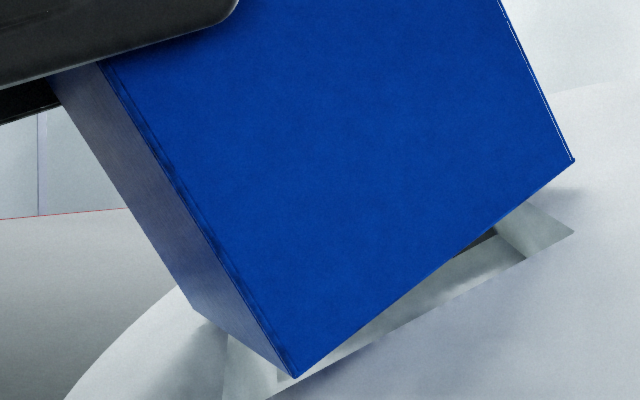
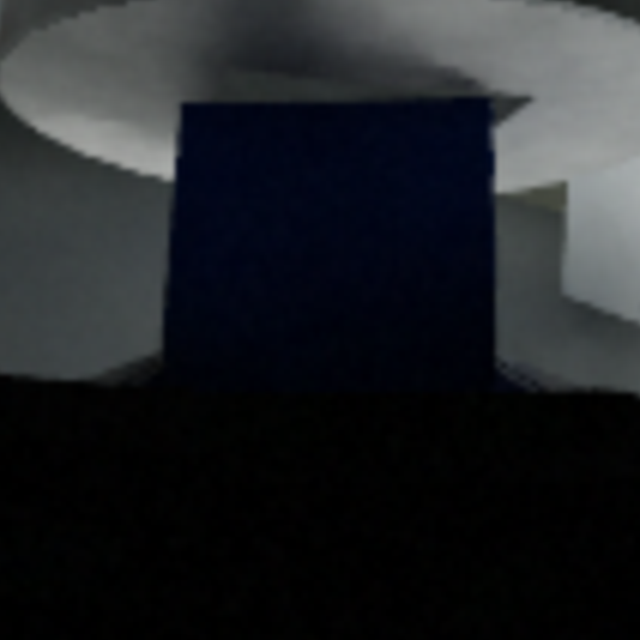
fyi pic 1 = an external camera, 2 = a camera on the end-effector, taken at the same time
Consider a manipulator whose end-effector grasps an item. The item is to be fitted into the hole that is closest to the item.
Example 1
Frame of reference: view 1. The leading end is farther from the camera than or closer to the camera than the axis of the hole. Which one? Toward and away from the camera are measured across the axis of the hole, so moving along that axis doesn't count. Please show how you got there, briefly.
View 1: leading end at (360, 245), hole at (365, 264)
View 2: leading end at (351, 143), hole at (347, 125)
Let g be the gap along the axis, d the offset away from view 1's camera, and s the offset to the right in view 1
s ≈ 0.7 mm
In view 1 it looks 2.8 mm out along the axis: 0.94 g + 0.35 d = 2.8
In view 2 it looks 0.7 mm across the axis (right is positive): 0.97 d - 0.23 s = 0.7
Solving: g = 2.6 mm, d = 0.9 mm
=> Farther
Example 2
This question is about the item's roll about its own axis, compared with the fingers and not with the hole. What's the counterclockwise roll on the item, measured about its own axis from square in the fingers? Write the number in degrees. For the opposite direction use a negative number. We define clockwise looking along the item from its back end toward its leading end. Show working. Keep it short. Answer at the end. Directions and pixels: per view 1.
Across its leading end, its midline runs from (233, 338) to (471, 164)
Square in the fingers, that would run from (227, 332) to (482, 165)
So it's rolled about 8° counterclockwise
=> 8
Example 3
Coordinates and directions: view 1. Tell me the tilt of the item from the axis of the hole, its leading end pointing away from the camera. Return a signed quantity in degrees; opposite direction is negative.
-1
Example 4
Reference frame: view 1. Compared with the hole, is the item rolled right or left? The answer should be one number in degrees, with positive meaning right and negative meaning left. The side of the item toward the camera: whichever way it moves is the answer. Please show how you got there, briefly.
Across its leading end, its midline runs from (233, 338) to (471, 164)
Matched to the hole, that would run from (225, 319) to (498, 169)
So it's rolled about 22° right
=> 22
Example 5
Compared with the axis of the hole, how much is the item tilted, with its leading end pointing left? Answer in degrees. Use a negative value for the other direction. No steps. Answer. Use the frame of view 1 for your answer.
0
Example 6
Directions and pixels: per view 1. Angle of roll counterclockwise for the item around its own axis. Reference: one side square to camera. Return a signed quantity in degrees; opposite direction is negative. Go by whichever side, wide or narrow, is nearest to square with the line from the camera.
21
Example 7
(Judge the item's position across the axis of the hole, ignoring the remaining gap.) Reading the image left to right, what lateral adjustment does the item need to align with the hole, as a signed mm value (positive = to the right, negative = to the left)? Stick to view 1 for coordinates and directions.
-0.7 mm
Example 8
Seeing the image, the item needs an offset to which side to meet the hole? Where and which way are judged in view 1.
The left
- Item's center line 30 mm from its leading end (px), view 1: (255, 56)
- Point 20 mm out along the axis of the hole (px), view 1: (297, 142)
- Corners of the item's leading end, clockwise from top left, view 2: (178, 101), (493, 94), (493, 173), (243, 177)
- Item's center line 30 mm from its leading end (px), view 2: (346, 332)
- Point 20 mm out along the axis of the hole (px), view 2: (343, 250)
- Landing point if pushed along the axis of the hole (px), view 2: (352, 127)
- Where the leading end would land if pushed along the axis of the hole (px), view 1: (369, 260)
